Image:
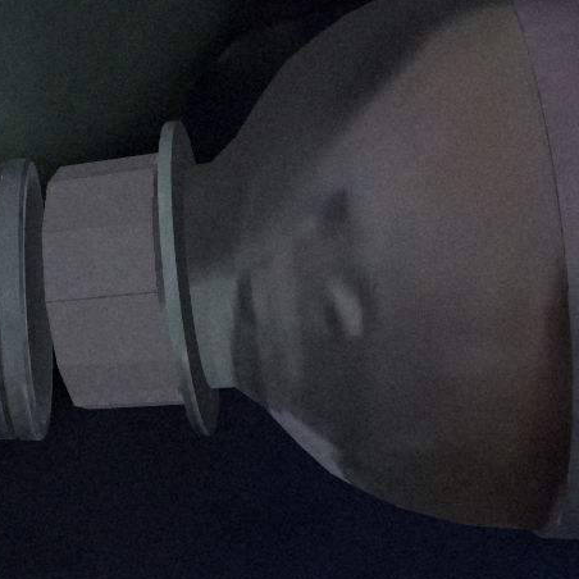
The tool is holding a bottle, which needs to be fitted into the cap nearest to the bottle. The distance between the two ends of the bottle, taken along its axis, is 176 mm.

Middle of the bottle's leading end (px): [75, 288]
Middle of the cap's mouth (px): [39, 297]
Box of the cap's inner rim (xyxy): [24, 174, 51, 424]
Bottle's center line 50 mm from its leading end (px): [490, 248]
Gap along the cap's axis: 5.0 mm
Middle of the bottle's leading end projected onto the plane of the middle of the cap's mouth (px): [37, 290]
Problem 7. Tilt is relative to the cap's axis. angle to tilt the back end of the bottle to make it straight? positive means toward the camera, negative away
-9°
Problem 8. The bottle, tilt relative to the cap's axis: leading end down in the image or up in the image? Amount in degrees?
Down, 3°
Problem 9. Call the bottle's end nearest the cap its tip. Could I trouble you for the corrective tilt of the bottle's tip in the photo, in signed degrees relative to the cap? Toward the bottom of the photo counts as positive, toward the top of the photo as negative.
-3°
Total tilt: 10°
